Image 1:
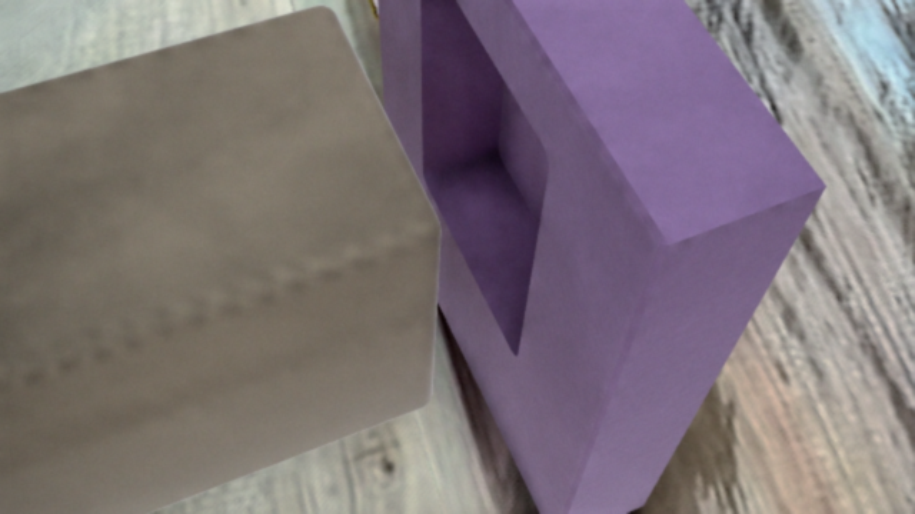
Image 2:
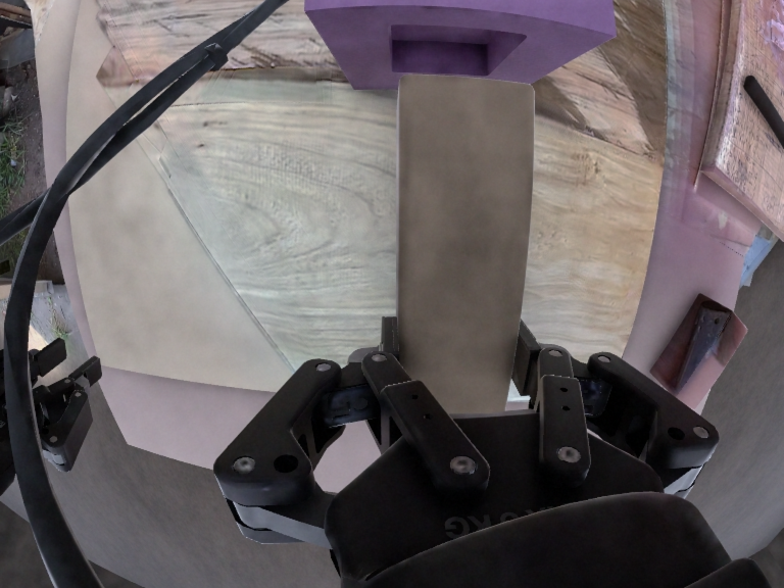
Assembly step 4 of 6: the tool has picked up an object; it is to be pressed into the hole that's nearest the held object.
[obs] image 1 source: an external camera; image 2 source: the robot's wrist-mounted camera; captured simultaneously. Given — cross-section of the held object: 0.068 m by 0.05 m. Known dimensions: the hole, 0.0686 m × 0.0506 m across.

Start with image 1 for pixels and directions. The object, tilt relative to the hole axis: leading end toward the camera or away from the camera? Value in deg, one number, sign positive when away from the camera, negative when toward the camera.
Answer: 0.5

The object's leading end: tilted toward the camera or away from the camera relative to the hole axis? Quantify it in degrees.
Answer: away, 0.5°

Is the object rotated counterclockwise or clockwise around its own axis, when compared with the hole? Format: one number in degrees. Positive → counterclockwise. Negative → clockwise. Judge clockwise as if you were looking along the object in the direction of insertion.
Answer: -1.4
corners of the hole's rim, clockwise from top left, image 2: [387, 24], [529, 35], [487, 76], [391, 72]
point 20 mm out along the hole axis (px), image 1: [373, 203]
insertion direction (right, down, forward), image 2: [0.00, -0.94, -0.33]
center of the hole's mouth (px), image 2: [448, 54]
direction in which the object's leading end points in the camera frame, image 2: [0.00, -0.95, -0.32]
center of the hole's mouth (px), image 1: [472, 170]
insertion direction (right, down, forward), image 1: [0.92, -0.33, 0.23]
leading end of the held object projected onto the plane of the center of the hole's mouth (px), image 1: [478, 189]
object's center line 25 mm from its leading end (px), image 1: [258, 263]
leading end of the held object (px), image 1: [388, 220]

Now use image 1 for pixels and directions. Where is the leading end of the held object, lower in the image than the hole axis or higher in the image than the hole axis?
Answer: lower
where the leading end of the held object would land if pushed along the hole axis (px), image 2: [454, 56]
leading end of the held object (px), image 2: [454, 94]
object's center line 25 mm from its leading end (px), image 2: [454, 148]
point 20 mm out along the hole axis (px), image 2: [448, 96]

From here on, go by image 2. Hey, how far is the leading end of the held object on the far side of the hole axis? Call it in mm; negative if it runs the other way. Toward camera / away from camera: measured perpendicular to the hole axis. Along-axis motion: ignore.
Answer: 2.7

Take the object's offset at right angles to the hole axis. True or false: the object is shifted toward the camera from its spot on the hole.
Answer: False
